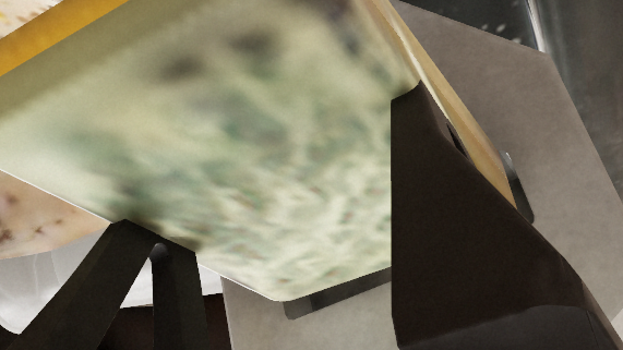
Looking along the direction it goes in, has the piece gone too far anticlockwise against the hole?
No
